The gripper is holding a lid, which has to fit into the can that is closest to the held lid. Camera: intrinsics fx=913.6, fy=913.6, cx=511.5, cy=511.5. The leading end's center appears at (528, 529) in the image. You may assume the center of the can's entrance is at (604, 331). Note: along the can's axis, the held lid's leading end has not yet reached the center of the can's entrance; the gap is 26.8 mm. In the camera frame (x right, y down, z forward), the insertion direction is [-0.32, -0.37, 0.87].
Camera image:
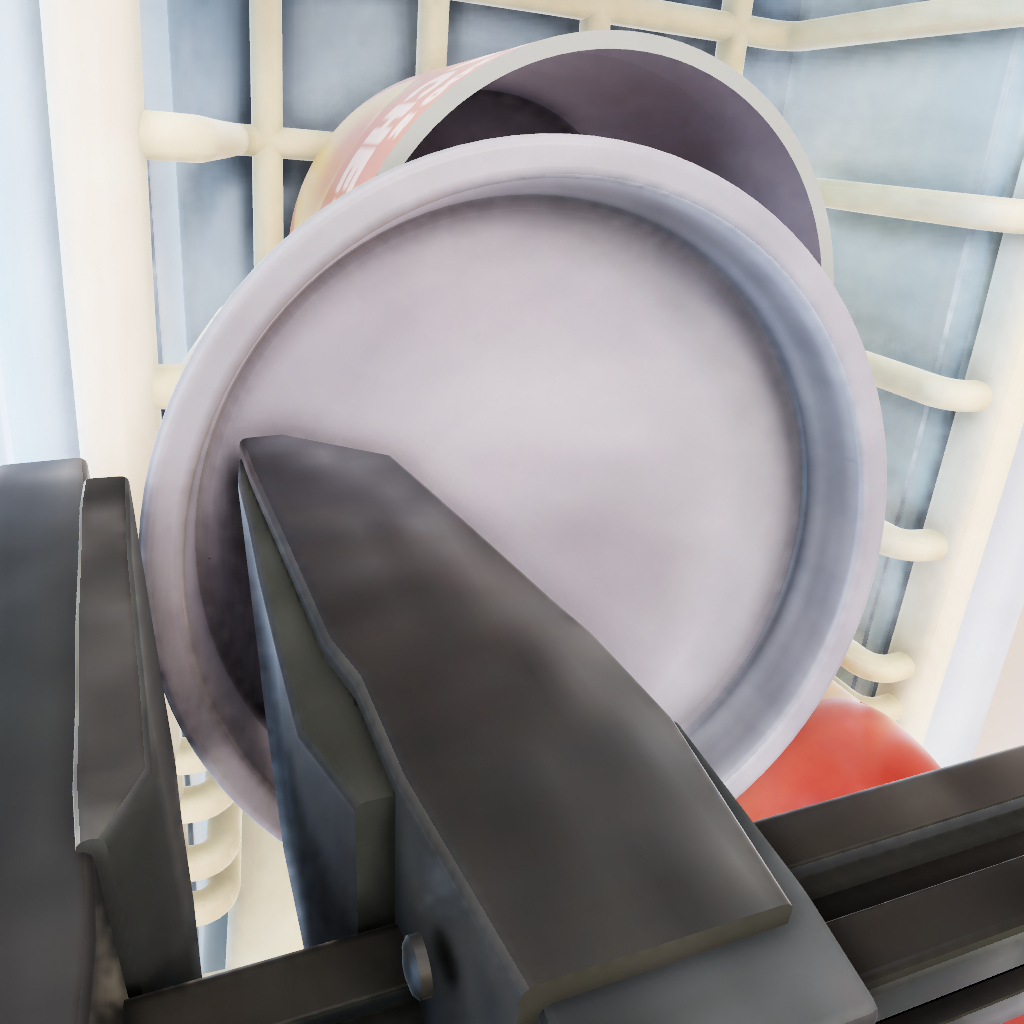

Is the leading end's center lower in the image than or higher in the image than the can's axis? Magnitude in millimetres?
11.4 mm lower

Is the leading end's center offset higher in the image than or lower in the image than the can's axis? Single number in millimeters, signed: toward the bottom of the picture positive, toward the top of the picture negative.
11.4

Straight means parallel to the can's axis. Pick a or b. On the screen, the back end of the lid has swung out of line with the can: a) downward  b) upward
b

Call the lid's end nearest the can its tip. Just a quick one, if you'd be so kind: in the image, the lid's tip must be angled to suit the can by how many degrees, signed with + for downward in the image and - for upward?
-6.7°

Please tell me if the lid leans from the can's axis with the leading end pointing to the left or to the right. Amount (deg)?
0.3° left

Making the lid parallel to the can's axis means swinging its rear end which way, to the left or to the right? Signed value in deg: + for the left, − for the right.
0.3
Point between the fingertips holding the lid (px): (196, 571)
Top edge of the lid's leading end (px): (516, 186)
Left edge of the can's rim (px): (349, 350)
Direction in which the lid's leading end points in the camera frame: [-0.33, -0.26, 0.91]
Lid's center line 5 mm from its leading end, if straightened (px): (548, 551)
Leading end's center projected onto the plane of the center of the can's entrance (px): (450, 440)
